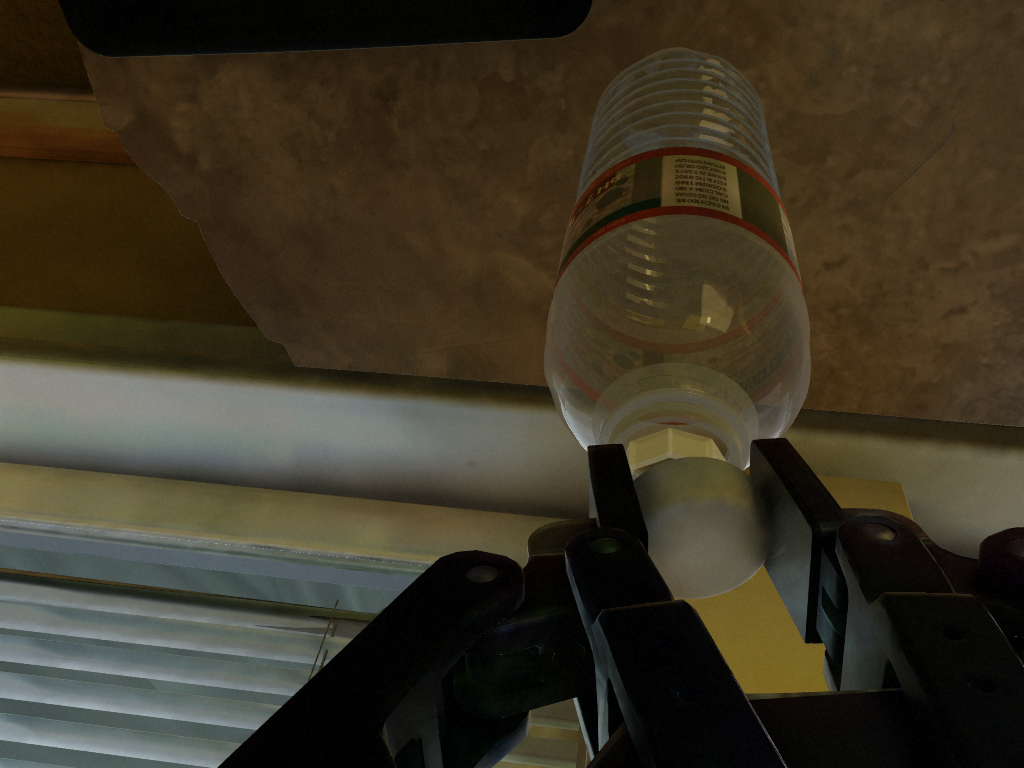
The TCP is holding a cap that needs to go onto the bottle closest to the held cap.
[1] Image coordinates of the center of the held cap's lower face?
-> (688, 512)

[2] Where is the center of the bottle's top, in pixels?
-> (673, 494)

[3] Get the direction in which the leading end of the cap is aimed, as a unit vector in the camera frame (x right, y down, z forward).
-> [0.00, -0.54, 0.84]

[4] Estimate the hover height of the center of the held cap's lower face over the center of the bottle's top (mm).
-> 5.5 mm

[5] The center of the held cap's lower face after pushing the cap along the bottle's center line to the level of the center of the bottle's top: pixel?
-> (688, 492)

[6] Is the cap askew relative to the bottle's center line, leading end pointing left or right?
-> left

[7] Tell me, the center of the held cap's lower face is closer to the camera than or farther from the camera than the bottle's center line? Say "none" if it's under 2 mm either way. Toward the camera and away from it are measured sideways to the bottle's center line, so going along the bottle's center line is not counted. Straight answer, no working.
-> none

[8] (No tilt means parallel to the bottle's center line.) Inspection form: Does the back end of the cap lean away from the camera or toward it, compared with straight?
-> The back end leans 5° toward the camera.

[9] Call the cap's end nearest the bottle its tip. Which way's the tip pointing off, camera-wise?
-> Away from the camera.
